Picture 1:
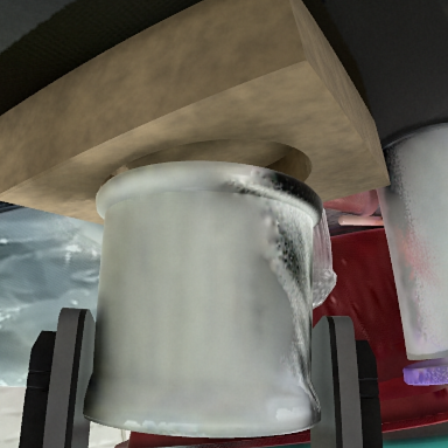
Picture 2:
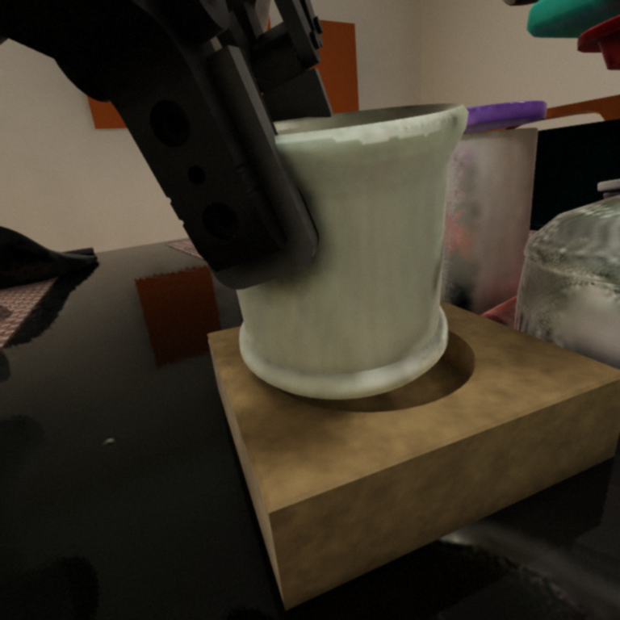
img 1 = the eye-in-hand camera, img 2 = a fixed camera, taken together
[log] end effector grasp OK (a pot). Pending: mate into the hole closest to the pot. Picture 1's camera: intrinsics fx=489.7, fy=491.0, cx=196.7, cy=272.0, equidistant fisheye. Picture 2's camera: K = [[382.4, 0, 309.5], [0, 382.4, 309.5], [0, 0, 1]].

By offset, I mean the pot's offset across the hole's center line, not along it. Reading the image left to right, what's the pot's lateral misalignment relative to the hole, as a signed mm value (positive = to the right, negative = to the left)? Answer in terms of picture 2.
-7.4 mm
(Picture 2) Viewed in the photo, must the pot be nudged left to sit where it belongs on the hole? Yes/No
No
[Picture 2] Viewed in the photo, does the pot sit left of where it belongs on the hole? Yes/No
Yes
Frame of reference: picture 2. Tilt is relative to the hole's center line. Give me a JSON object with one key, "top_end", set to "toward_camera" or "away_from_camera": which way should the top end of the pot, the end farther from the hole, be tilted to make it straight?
{"top_end": "away_from_camera"}
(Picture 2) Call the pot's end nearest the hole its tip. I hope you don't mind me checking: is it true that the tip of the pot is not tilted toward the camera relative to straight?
Yes
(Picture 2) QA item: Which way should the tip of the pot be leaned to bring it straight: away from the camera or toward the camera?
The tip should be leaned 10° toward the camera.
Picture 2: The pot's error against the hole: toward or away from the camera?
Away
